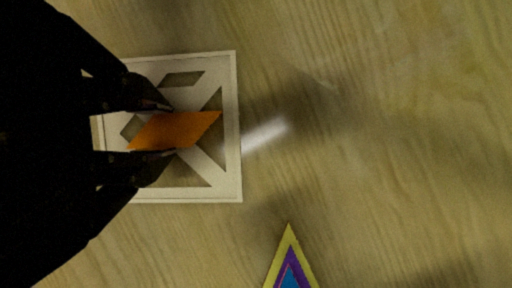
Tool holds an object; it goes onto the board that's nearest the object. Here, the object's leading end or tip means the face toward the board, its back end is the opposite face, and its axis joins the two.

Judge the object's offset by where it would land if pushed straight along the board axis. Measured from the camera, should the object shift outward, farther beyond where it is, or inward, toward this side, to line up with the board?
Outward
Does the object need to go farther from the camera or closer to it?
Farther from the camera, by 7.6 mm.
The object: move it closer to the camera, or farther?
Farther
